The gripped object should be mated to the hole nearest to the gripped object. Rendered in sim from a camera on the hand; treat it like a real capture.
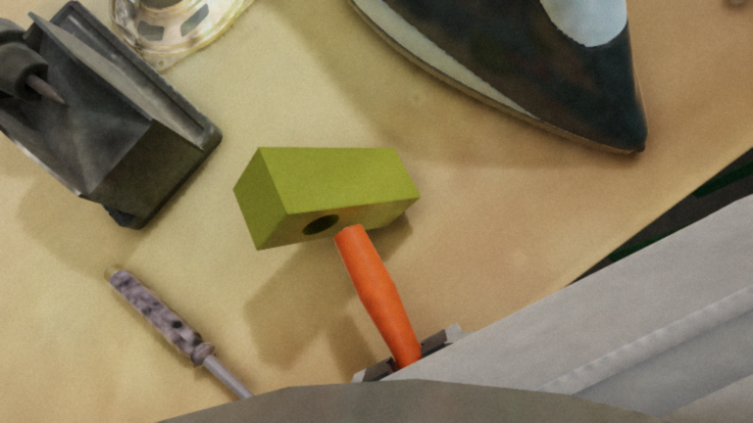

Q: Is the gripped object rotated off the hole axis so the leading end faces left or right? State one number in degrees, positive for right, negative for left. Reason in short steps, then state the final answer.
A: Leading end at (345, 227)
50 mm back along its center line: (407, 351)
If it were straight, that would be at (405, 353)
The difference has a component of 2.7 px right
At about 2.91 px/mm, that's 2.7 / 2.91 = 0.9 mm
Its back end leans asin(0.9 / 50) = 1° that way, so its leading end points left
Final answer: -1
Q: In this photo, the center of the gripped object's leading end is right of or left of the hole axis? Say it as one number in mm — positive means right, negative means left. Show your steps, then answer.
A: Leading end at (345, 227), hole at (320, 224)
Gap along the axis ≈ 4.6 mm
Pushed straight in, it lands at (340, 217)
Its miss has a component of 20.9 px right
Scale that way ≈ 2.65 px/mm
Offset = 20.9 / 2.65 = 7.9 mm
Final answer: 7.9
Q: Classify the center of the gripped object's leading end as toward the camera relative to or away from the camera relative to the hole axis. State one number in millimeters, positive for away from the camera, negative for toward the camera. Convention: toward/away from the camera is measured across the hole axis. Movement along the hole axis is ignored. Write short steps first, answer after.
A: Leading end at (345, 227), hole at (320, 224)
Gap along the axis ≈ 4.6 mm
Pushed straight in, it lands at (340, 217)
Its miss has a component of 1.1 px away from the camera
Scale that way ≈ 0.87 px/mm
Offset = 1.1 / 0.87 = 1.3 mm
Final answer: 1.3
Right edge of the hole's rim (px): (339, 216)
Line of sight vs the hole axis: 71 deg
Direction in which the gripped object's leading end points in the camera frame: [-0.45, -0.86, 0.25]
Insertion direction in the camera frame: [-0.43, -0.85, 0.30]
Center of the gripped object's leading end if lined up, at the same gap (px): (325, 235)
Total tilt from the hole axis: 4 deg
